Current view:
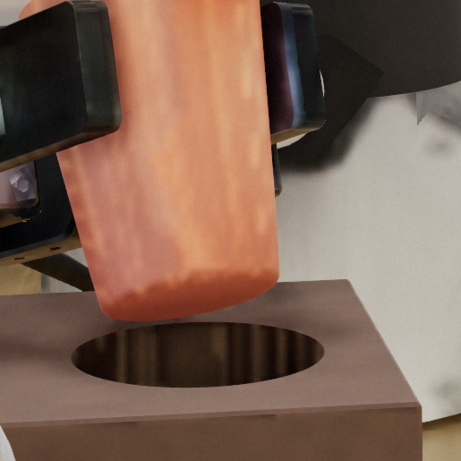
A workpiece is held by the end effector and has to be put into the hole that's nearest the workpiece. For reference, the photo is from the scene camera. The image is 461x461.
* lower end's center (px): (191, 300)
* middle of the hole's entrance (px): (197, 353)
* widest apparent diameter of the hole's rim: 253 px
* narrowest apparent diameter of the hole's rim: 65 px
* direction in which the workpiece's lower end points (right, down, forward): [0.18, 0.97, -0.15]
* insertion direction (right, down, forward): [0.02, 0.96, 0.28]
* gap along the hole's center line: 0.89 cm
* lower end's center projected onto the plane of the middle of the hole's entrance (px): (192, 353)
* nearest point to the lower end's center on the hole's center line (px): (196, 301)
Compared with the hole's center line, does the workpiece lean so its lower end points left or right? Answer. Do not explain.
right
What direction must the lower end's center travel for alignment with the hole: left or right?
right
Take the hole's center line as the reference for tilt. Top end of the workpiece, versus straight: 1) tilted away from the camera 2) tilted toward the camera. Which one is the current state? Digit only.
1
